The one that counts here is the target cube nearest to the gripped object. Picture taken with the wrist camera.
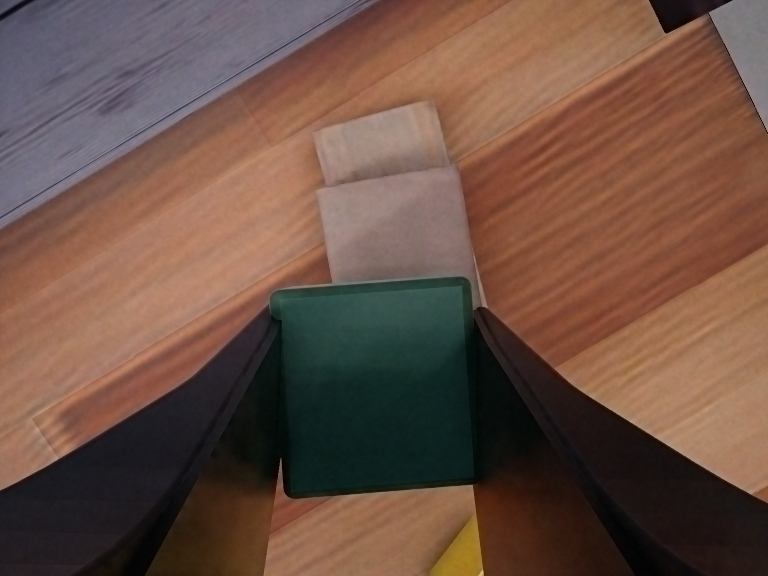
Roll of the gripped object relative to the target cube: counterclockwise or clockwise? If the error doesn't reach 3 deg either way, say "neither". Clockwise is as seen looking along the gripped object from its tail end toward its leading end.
clockwise
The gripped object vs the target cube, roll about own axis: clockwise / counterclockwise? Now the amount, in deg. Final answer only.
clockwise, 6.1 deg
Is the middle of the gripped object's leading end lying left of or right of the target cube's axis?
left
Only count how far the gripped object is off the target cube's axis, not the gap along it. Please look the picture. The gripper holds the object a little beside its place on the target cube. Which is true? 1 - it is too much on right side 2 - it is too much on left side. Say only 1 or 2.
2
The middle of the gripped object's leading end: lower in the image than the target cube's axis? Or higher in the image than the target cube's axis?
lower
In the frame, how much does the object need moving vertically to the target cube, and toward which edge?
18 mm, toward the top edge
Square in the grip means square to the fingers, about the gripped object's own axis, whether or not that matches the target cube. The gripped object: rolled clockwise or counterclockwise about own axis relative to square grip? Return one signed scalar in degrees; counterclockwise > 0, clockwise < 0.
5.6
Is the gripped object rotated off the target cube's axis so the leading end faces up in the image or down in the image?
down
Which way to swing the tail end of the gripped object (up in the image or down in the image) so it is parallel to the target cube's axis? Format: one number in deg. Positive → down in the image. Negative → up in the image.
4.8
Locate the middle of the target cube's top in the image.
(400, 250)
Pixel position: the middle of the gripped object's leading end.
(373, 365)
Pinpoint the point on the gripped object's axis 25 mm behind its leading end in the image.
(377, 387)
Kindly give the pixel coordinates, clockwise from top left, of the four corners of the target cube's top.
(314, 188), (458, 162), (483, 312), (342, 338)
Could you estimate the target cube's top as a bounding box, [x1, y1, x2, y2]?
[314, 162, 483, 338]
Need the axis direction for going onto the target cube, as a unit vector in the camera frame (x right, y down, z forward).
[-0.03, -0.11, 0.99]
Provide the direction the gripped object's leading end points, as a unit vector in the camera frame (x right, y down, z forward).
[-0.03, -0.03, 1.00]
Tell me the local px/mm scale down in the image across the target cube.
5.1
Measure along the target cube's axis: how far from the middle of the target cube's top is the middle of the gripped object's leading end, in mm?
Unclear when looking along the axis: probably 10 to 27 mm. A look from the side would help.
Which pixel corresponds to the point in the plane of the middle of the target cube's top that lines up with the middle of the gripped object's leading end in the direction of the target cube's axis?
(372, 342)
